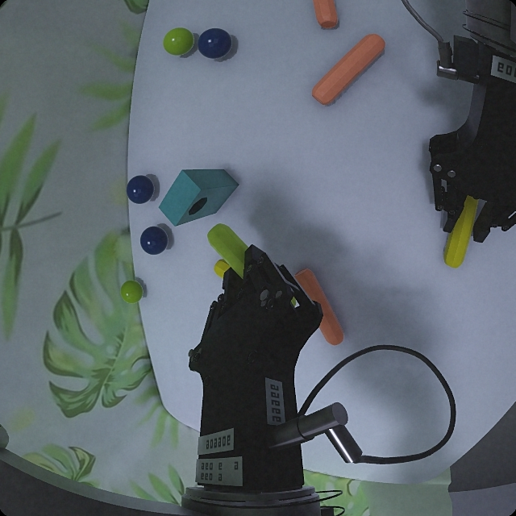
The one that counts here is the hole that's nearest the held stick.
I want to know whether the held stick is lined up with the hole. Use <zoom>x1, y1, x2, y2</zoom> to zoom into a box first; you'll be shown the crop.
<zoom>160, 170, 270, 280</zoom>
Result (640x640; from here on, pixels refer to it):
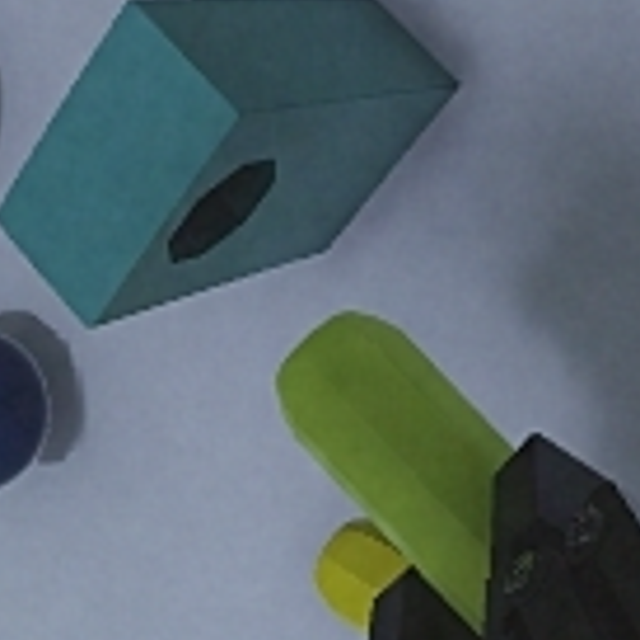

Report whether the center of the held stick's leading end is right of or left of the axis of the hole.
left

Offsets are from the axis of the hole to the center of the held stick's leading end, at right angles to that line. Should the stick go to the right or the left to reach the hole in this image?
The right

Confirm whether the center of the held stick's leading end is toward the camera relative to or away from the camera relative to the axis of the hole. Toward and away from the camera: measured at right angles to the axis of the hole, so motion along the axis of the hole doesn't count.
toward
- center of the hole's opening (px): (222, 211)
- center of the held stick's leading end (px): (312, 346)
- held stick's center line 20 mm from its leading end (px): (415, 456)
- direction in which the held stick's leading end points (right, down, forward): [-0.69, -0.72, 0.02]
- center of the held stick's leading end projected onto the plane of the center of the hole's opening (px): (188, 211)
